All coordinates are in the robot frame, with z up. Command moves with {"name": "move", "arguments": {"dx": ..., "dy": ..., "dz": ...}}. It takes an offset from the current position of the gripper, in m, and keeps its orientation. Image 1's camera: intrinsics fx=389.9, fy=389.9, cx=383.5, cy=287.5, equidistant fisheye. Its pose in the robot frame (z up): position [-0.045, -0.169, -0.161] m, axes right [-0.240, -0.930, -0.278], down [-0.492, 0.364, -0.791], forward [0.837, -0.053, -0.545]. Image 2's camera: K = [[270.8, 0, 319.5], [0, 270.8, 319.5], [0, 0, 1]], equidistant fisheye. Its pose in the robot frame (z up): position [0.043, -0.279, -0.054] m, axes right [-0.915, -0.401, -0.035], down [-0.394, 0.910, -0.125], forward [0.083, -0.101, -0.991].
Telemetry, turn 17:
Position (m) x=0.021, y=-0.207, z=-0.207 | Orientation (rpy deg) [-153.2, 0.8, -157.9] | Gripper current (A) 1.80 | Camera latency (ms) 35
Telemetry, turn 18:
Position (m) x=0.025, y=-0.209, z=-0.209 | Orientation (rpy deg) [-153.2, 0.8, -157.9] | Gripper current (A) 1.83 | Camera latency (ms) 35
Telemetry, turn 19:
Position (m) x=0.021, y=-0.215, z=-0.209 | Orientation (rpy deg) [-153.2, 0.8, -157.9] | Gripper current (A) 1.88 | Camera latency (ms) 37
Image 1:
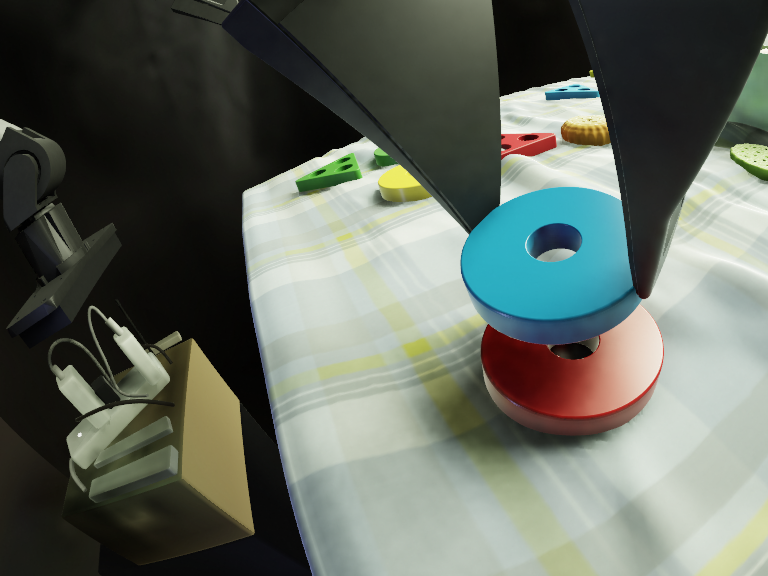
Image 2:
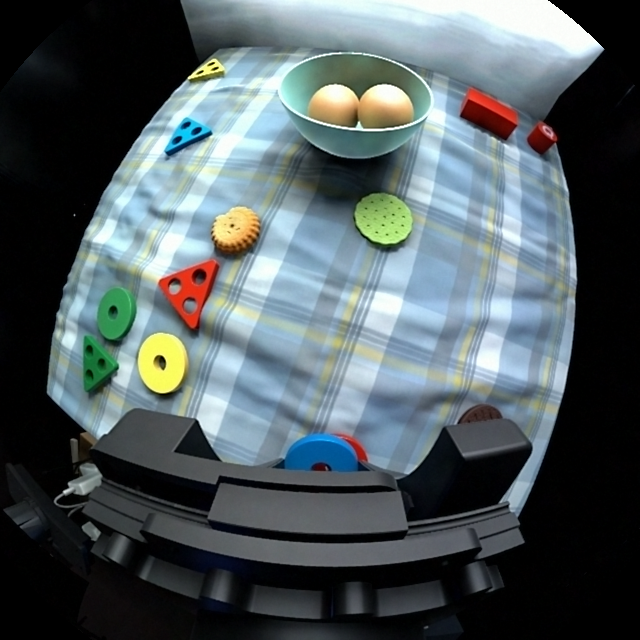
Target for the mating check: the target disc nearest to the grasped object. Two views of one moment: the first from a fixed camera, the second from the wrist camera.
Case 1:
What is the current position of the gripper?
x=0.021, y=-0.215, z=-0.209

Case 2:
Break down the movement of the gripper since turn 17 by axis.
x=0.000, y=-0.008, z=-0.002

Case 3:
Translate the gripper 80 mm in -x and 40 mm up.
{"name": "move", "arguments": {"dx": -0.080, "dy": 0.000, "dz": 0.040}}
